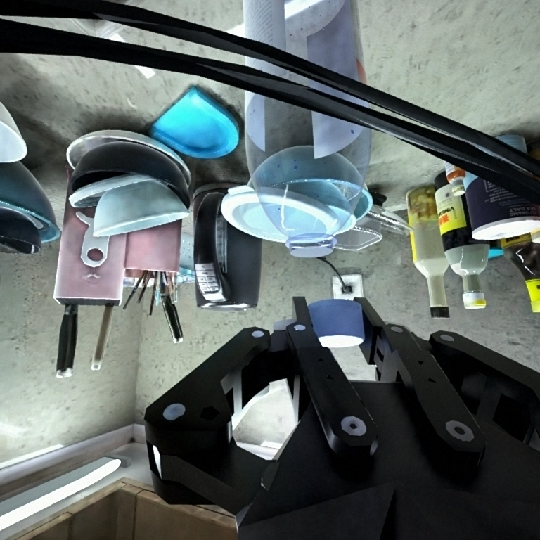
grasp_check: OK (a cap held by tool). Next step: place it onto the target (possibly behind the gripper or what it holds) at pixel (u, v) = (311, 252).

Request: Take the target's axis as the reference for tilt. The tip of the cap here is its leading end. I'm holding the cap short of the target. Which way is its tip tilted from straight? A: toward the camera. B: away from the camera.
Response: B
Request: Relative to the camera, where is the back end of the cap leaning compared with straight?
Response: Toward the camera
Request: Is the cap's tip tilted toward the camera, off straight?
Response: No.
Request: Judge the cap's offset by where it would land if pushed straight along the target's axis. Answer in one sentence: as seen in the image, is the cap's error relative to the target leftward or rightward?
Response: Its error is rightward.
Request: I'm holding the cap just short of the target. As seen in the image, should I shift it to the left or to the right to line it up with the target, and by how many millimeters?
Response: To the left, 10.6 mm
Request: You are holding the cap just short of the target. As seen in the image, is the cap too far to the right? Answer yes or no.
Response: Yes
